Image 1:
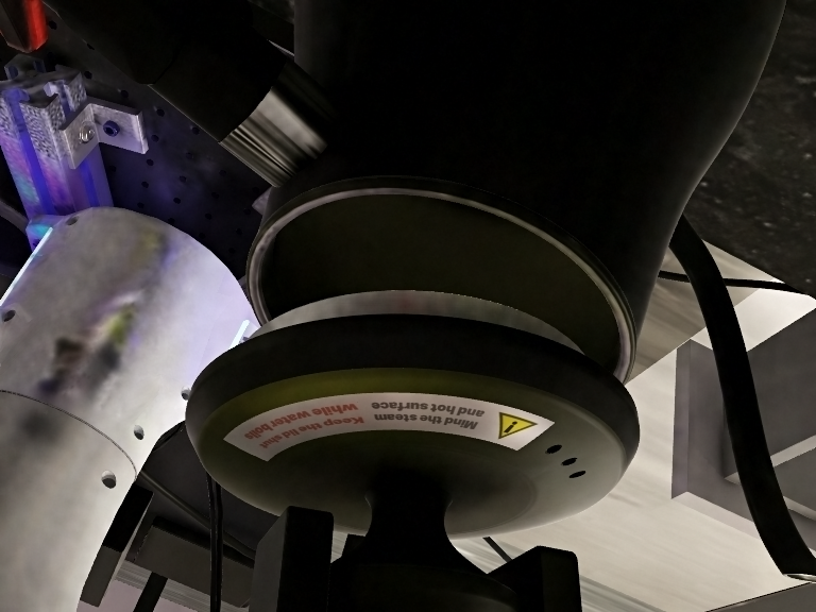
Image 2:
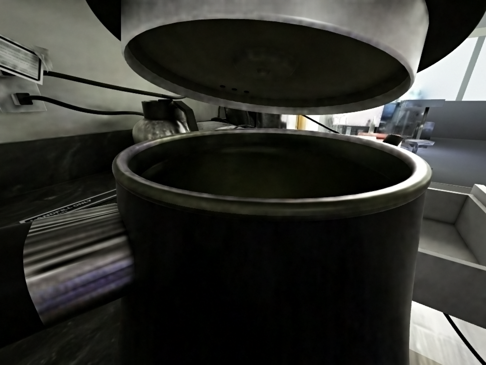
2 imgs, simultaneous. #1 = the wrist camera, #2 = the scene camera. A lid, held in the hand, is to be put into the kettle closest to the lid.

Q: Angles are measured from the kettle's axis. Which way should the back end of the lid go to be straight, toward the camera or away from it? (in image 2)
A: Toward the camera, by 12°.
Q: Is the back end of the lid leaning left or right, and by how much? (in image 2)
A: Right, 6°
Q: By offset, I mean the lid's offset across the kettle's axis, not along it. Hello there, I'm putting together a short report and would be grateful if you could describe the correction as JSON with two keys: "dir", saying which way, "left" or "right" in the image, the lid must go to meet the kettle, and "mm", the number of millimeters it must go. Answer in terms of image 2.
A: {"dir": "right", "mm": 0.8}
